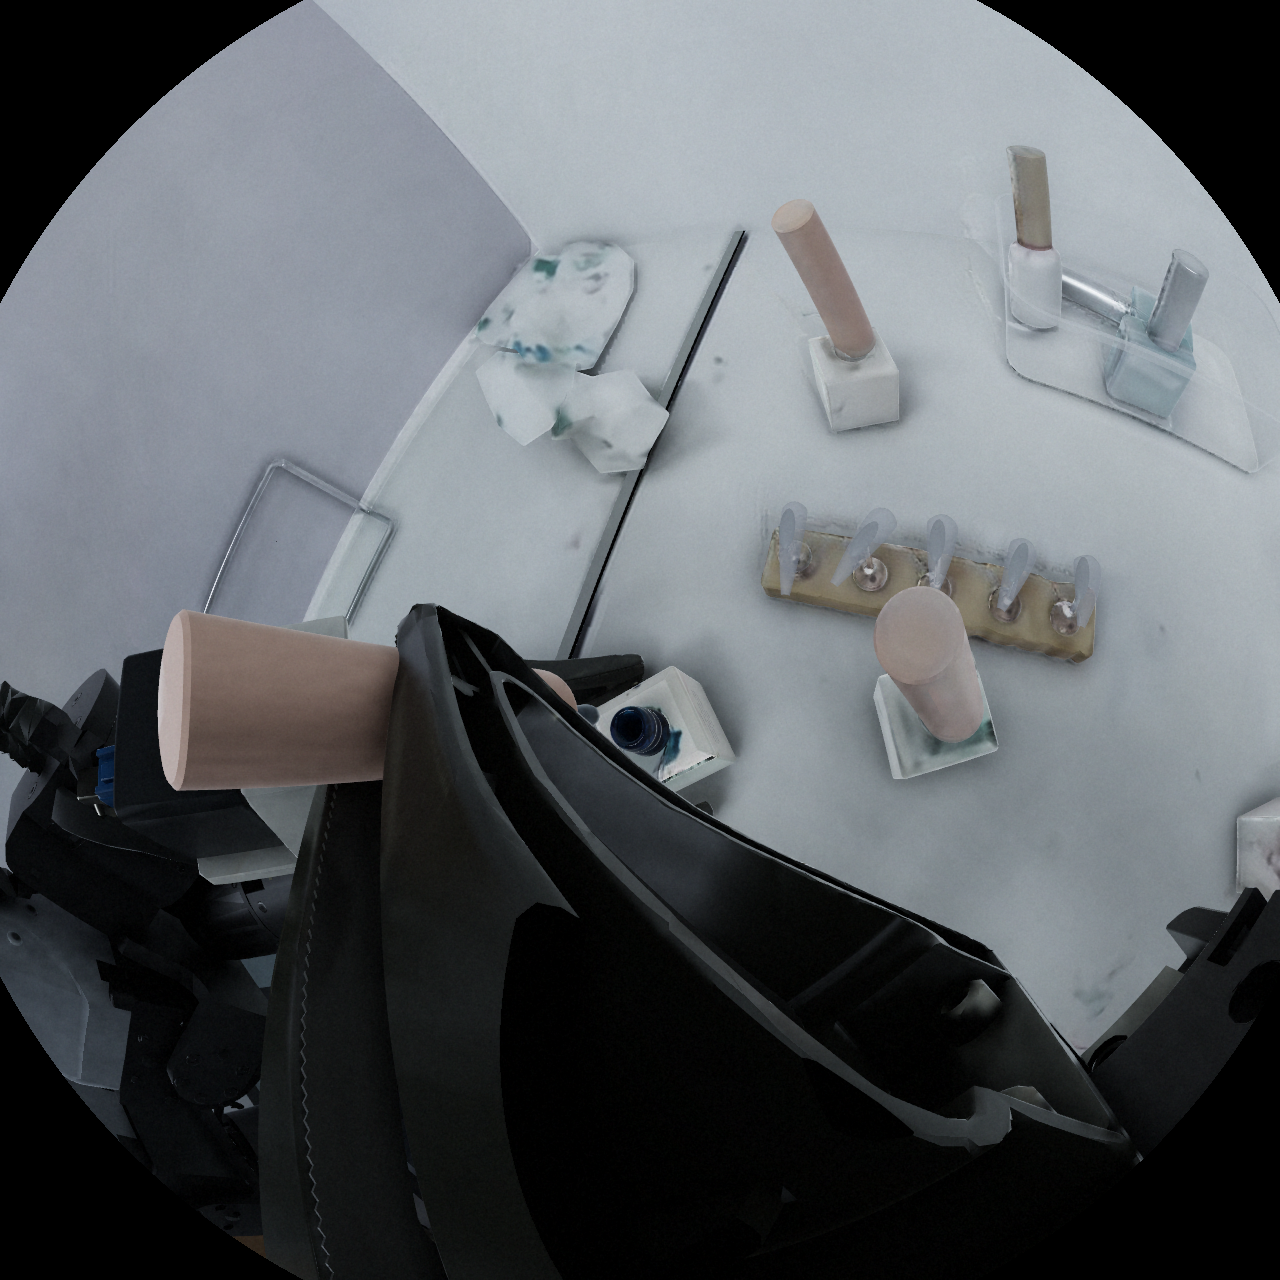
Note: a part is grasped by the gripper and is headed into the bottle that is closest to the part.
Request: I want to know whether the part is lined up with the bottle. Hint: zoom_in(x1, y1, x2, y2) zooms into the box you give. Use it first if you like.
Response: zoom_in(580, 660, 710, 790)
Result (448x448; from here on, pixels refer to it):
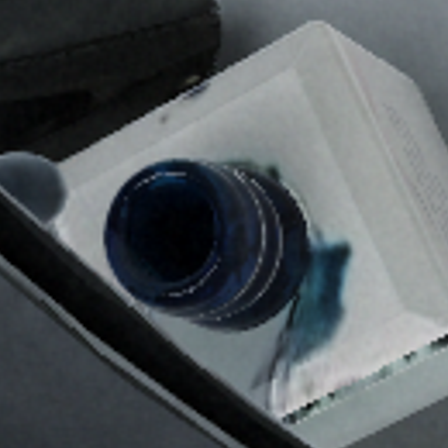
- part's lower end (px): [41, 192]
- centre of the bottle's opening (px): [166, 231]
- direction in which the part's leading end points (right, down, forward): [0.28, 0.14, 0.95]
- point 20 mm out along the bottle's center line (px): [36, 195]
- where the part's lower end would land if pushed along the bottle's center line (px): [199, 236]
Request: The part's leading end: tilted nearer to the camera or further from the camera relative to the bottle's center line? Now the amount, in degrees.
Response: further, 9°
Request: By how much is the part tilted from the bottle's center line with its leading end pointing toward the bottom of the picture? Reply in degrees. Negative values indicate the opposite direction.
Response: -6
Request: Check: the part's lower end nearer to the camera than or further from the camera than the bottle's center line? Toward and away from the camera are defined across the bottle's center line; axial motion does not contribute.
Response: nearer
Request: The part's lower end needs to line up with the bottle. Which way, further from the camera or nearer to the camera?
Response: further
